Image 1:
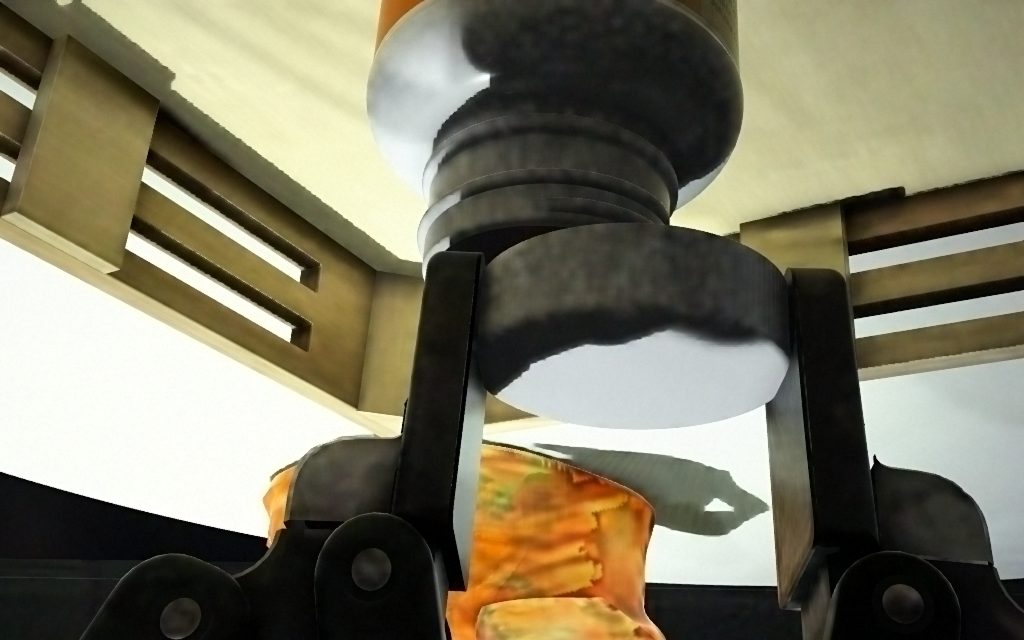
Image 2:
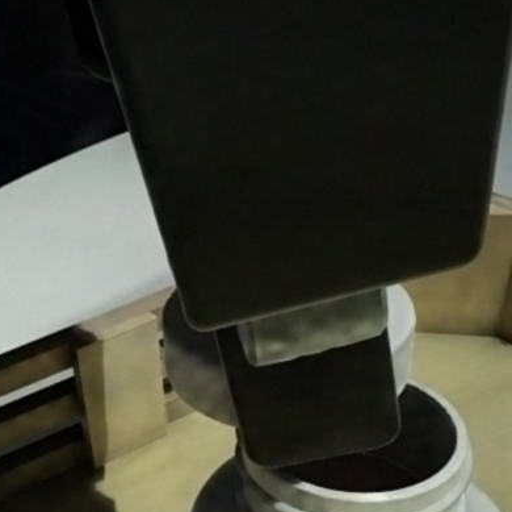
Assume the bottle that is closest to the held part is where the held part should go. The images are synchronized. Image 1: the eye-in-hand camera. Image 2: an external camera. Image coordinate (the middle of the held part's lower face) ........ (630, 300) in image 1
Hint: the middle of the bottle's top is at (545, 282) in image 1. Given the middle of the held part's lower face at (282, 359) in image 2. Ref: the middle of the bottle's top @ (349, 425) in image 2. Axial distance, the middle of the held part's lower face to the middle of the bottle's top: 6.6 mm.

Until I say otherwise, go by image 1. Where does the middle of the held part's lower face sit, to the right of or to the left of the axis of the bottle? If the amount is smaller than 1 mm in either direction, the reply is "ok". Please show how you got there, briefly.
Leading end at (630, 300), bottle at (545, 282)
Gap along the axis ≈ 6.6 mm
Pushed straight on, it lands at (630, 256)
Its miss has a component of 84.8 px to the right
Scale that way ≈ 7.27 px/mm
Offset = 84.8 / 7.27 = 11.7 mm
So: Right
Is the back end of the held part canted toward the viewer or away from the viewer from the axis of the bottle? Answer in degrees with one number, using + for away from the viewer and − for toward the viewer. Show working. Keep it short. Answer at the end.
If it were straight, the held part would be seen about 64° from end-on
It's seen about 64° from end-on
Its back end leans 64 - 64 = 0°
So: 0
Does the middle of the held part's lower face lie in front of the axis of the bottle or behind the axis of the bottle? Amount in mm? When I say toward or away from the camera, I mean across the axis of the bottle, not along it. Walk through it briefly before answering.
Image 1: leading end at (630, 300), bottle at (545, 282)
Image 2: leading end at (282, 359), bottle at (349, 425)
Let g be the gap along the axis, d the offset away from image 1's camera, and s the offset to the right in image 1
s ≈ 11.7 mm
In image 1 it looks 1.7 mm out along the axis: 0.89 g + 0.46 d - 0.02 s = 1.7
In image 2 it looks -11.6 mm across the axis (right is positive): 0.95 d - 0.3 s = -11.6
Solving: g = 6.6 mm, d = -8.5 mm
So: In front, 8.5 mm
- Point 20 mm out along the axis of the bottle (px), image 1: (538, 415)
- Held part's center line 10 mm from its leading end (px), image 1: (629, 370)
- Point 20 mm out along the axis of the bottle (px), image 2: (356, 324)
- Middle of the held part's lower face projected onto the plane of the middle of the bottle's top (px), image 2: (282, 389)
